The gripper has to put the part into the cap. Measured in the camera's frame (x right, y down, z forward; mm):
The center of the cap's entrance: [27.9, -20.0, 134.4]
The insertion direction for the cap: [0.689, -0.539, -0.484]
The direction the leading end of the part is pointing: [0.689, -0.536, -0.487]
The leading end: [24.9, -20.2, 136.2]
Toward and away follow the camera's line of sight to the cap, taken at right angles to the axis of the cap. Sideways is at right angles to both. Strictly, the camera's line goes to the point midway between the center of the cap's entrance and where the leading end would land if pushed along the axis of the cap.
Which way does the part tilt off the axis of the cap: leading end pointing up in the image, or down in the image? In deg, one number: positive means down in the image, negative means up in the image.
0
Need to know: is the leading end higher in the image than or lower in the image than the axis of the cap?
higher
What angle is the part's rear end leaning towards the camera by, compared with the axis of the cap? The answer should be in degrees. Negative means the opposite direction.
0
